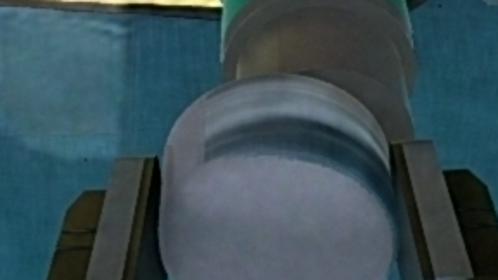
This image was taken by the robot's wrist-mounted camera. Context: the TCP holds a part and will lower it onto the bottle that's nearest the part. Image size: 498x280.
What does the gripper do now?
Shift the part 8.7 mm right and 1.9 mm toward the camera. Then guide it straight on.

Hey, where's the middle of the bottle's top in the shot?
(325,142)

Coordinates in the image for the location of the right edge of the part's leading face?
(389,160)

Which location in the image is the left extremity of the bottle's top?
(234,144)

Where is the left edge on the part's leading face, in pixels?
(163,168)

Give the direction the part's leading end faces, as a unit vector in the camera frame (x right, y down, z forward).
[0.01, -0.45, 0.89]

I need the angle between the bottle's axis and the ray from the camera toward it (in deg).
40°

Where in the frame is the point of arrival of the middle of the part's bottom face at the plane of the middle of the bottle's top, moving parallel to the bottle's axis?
(275,151)
